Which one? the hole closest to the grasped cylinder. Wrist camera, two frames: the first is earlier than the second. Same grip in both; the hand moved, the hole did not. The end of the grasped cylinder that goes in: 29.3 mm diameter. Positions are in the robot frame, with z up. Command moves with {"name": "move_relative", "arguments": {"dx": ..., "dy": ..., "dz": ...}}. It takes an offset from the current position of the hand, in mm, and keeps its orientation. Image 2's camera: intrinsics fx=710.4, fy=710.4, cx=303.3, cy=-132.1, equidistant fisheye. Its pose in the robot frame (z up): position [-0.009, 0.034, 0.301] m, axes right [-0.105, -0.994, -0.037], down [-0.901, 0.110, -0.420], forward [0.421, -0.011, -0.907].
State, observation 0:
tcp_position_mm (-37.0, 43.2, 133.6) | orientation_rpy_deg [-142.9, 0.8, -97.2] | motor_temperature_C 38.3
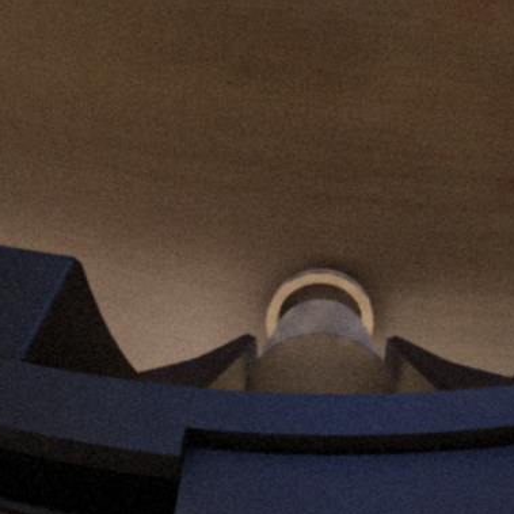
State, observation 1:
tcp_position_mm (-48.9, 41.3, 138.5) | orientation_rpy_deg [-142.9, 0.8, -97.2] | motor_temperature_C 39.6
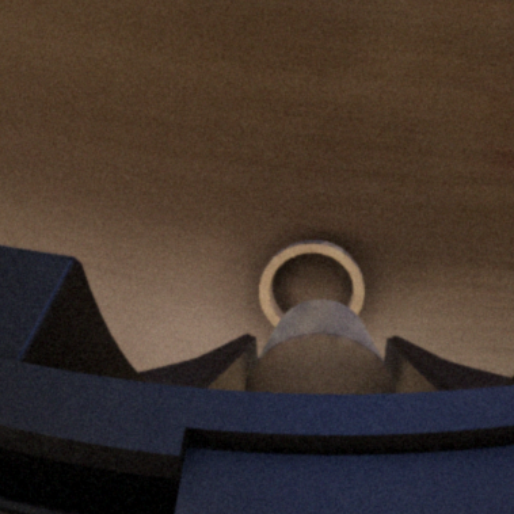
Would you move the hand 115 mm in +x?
{"name": "move_relative", "arguments": {"dx": 115.0, "dy": 0.0, "dz": 0.0}}
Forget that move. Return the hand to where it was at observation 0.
{"name": "move_relative", "arguments": {"dx": 11.9, "dy": 1.9, "dz": -4.9}}
